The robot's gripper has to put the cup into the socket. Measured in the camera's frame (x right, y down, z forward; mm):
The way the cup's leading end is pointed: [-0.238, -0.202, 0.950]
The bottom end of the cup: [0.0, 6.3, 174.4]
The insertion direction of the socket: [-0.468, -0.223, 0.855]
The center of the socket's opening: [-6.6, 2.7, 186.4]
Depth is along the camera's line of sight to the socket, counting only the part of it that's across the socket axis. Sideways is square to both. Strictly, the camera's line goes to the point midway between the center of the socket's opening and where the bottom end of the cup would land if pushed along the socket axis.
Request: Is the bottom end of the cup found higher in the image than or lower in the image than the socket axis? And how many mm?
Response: Lower, 0.4 mm
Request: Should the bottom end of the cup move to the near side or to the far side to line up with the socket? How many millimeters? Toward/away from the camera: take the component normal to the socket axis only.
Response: Near side, 0.3 mm
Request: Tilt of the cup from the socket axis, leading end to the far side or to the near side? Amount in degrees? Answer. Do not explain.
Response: Far side, 13 deg
